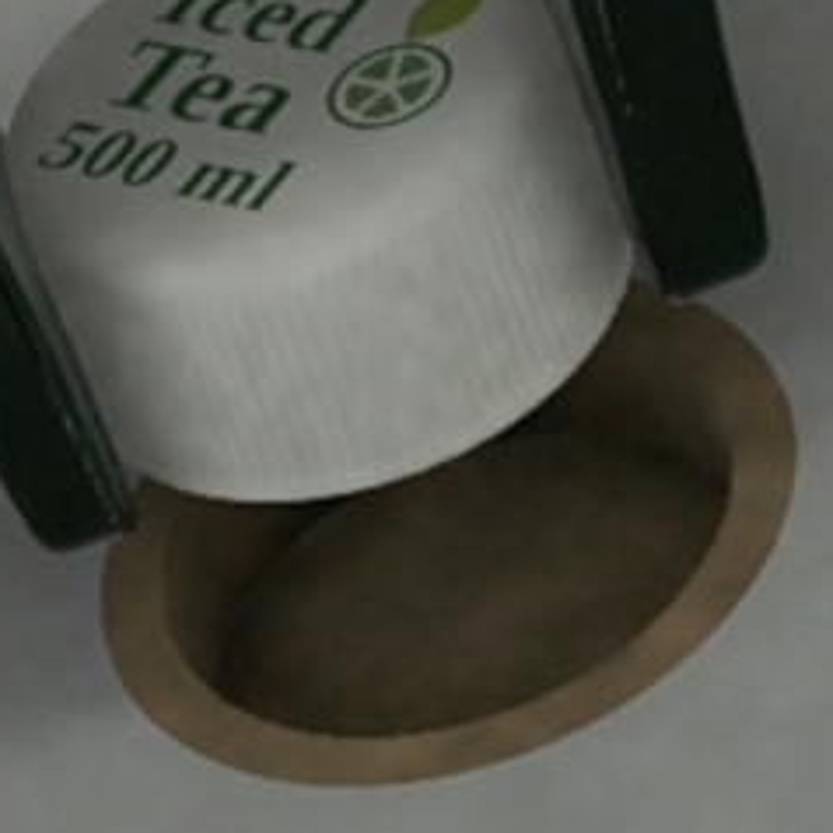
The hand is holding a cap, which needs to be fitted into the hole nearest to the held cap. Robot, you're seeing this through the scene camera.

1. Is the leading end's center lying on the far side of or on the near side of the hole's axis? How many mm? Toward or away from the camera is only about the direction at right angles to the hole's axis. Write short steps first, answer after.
Leading end at (353, 300), hole at (442, 518)
Gap along the axis ≈ 9.6 mm
Pushed straight in, it lands at (404, 429)
Its miss has a component of 96.4 px to the far side
Scale that way ≈ 12.17 px/mm
Offset = 96.4 / 12.17 = 7.9 mm
So: far side, 7.9 mm
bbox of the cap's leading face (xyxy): [80, 110, 634, 503]
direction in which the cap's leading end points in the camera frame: [0.32, 0.68, 0.66]
